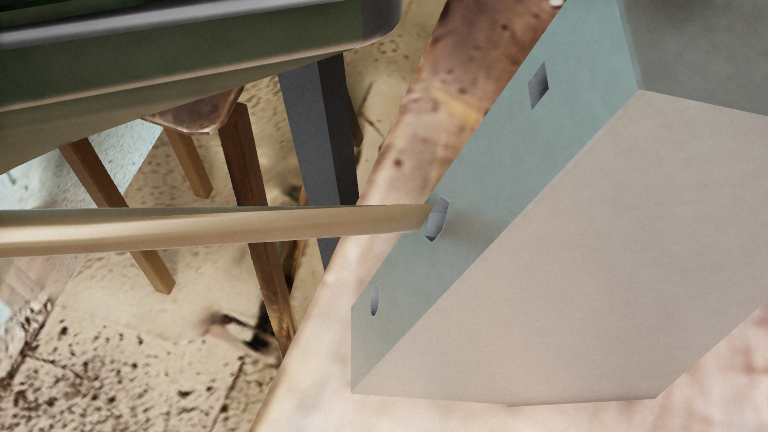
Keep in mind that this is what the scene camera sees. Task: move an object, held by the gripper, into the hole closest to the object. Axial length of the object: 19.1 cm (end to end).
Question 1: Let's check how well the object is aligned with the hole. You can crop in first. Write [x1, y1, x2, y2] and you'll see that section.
[230, 20, 520, 310]
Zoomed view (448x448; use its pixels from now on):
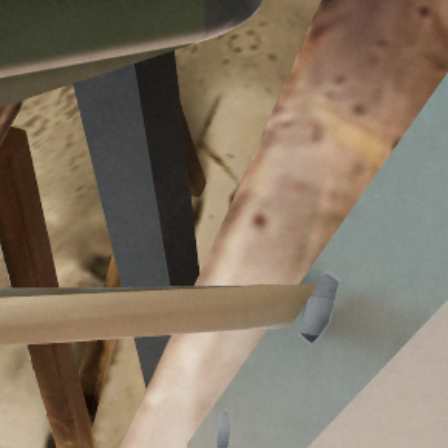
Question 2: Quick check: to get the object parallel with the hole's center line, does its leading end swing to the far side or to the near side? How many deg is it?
near side, 3 degrees
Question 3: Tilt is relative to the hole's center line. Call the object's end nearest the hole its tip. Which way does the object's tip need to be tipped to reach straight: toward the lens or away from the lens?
Toward the lens, by 3°.
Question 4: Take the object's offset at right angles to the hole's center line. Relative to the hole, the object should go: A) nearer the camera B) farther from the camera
B
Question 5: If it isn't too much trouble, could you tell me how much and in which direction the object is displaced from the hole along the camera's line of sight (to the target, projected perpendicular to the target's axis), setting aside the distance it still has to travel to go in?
1.9 mm toward the camera
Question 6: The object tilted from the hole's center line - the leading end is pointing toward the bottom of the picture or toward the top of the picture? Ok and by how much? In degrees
up, 9 degrees
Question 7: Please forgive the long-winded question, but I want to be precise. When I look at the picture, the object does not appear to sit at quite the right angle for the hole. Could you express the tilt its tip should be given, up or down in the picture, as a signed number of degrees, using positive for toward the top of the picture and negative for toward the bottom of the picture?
-9°
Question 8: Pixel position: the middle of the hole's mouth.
(318, 308)
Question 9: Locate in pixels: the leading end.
(302, 306)
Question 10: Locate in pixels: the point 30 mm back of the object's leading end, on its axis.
(95, 314)
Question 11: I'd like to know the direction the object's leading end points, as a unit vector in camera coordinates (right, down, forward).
[0.95, -0.03, 0.31]
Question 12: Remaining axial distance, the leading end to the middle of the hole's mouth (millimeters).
3.2 mm
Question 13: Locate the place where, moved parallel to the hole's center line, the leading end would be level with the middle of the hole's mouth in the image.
(323, 309)
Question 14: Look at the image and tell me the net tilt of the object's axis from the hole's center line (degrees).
10 degrees
